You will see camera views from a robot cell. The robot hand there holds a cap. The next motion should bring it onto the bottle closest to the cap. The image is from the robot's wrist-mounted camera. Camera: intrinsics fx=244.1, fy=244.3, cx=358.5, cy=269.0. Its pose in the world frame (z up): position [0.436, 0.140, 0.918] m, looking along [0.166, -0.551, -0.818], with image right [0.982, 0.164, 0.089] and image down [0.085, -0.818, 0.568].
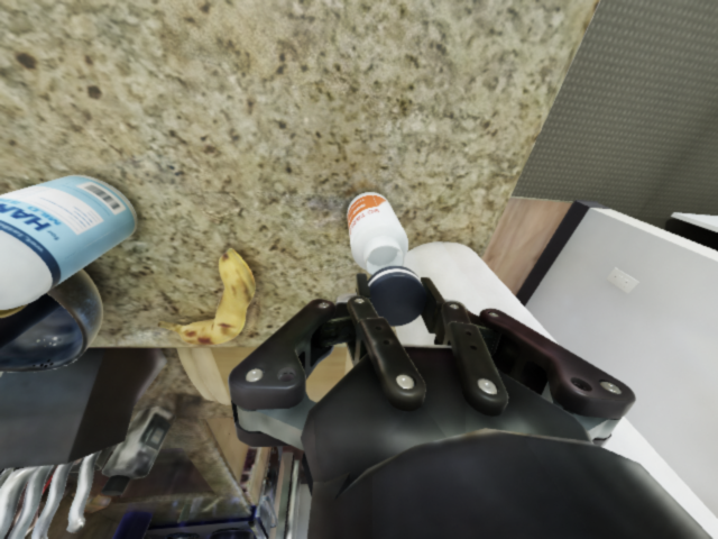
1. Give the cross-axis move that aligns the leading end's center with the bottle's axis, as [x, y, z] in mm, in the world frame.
[-0.5, 2.1, 0.0]
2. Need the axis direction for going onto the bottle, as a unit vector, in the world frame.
[0.00, 0.00, -1.00]
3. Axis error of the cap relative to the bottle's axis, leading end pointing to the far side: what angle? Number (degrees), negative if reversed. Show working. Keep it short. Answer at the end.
If it were straight, the cap would be seen about 42° from end-on
It's seen about 32° from end-on
Its rear end leans 42 - 32 = 10° to the near side, so its leading end points to the far side
So: 10
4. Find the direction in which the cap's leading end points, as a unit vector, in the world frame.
[0.09, -0.14, -0.99]
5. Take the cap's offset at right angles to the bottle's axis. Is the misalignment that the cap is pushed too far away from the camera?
Yes
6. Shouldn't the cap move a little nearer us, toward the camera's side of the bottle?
Yes
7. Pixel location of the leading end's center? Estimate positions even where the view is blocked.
[393, 291]
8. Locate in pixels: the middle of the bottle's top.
[384, 262]
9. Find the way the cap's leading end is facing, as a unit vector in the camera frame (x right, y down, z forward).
[-0.02, -0.44, 0.90]
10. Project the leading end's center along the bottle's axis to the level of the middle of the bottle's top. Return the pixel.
[384, 264]
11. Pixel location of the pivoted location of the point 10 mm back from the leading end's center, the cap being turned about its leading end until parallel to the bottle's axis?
[396, 300]
